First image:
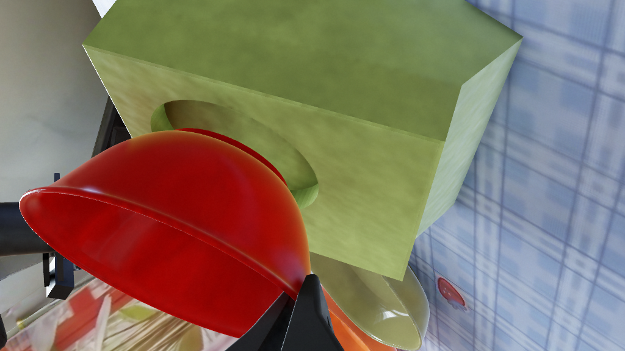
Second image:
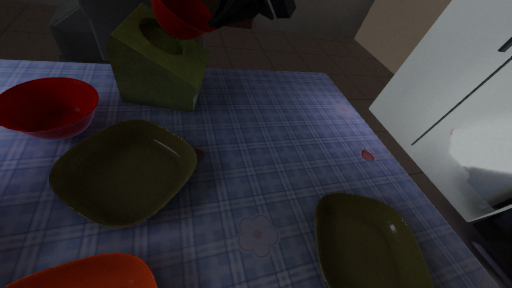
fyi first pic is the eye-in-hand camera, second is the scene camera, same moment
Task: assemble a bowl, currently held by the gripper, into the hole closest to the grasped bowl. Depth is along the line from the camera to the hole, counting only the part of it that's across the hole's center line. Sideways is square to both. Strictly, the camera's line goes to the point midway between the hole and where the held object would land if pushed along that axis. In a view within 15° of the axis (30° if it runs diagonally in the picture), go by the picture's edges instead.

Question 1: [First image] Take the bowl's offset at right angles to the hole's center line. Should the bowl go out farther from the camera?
Yes
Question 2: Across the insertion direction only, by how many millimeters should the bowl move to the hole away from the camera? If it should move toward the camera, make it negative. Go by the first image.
+17 mm
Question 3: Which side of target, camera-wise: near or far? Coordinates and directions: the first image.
Near.
